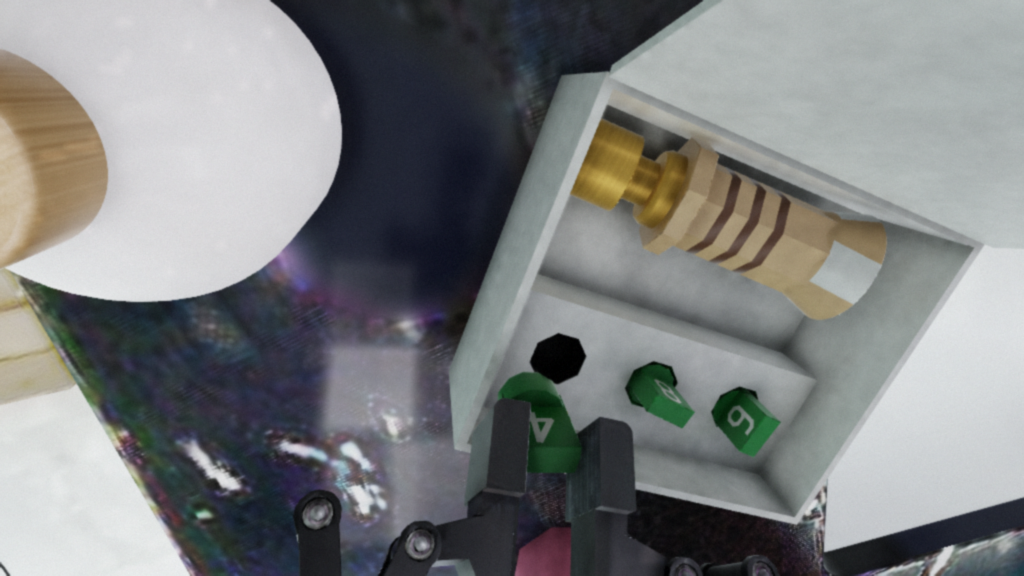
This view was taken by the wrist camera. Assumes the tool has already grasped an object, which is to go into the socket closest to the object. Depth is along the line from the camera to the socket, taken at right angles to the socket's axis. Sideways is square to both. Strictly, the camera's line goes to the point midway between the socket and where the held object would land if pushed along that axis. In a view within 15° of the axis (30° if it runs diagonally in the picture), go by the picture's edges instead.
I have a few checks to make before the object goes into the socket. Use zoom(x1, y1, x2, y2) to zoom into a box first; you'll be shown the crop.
zoom(350, 220, 630, 500)
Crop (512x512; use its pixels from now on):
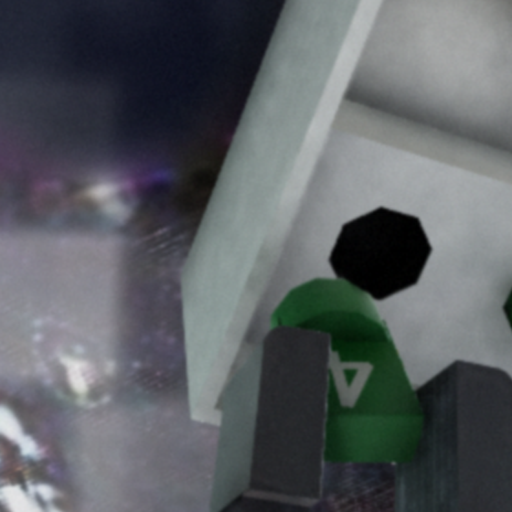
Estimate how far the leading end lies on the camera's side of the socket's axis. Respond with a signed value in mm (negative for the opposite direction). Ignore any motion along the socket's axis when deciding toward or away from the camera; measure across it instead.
12.7
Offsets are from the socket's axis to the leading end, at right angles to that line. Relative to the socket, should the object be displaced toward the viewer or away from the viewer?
Away from the viewer
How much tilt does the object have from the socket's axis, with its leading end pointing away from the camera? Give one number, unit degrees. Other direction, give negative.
2
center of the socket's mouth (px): (381, 254)
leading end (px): (322, 320)
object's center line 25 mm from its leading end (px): (354, 428)
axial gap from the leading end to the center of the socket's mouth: 31.6 mm
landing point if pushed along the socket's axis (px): (291, 222)
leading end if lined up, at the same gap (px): (428, 355)
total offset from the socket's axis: 17.9 mm
